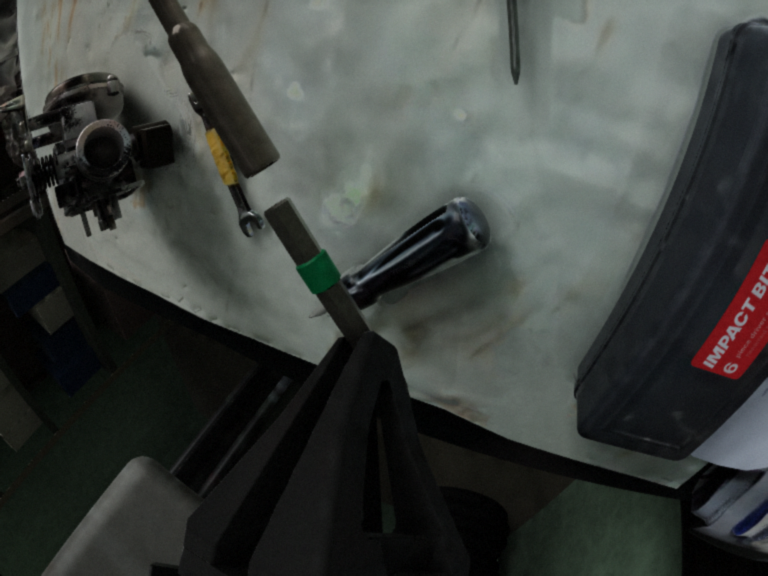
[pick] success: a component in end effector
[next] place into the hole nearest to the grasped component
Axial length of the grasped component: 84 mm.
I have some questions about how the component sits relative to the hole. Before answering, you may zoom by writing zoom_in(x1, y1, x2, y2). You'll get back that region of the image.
zoom_in(190, 120, 370, 300)
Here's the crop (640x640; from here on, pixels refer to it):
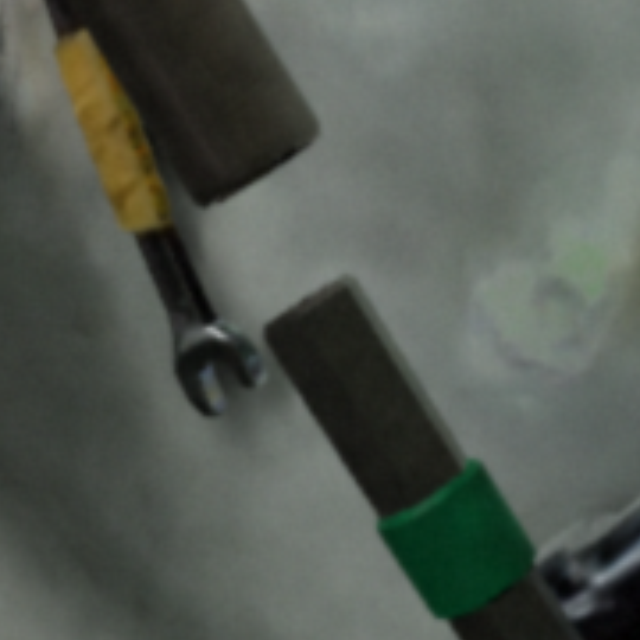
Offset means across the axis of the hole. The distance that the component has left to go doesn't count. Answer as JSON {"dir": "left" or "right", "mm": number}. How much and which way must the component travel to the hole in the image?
{"dir": "right", "mm": 3}
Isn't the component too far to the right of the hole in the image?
No
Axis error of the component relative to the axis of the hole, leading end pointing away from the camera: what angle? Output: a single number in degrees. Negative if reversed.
0
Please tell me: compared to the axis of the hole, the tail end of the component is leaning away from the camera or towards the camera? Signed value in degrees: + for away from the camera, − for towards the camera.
0
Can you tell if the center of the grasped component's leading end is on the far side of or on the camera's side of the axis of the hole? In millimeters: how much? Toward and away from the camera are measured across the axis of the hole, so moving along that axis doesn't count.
Can't tell exactly from this view: probably between 14 mm to the camera's side and 5 mm to the far side. I'd look again from closer, or from another side.
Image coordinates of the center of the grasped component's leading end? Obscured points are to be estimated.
(304, 299)
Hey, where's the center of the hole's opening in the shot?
(263, 171)
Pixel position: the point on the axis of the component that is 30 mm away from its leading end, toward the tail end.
(497, 600)
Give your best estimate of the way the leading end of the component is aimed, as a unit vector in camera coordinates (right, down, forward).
[-0.48, -0.80, -0.36]
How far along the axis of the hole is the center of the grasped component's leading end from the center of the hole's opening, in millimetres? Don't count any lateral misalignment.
11 mm
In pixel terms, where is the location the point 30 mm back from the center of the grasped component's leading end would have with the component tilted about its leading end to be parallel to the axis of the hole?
(501, 597)
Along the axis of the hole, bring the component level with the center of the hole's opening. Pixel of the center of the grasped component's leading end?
(233, 186)
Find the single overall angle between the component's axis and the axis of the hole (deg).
1°
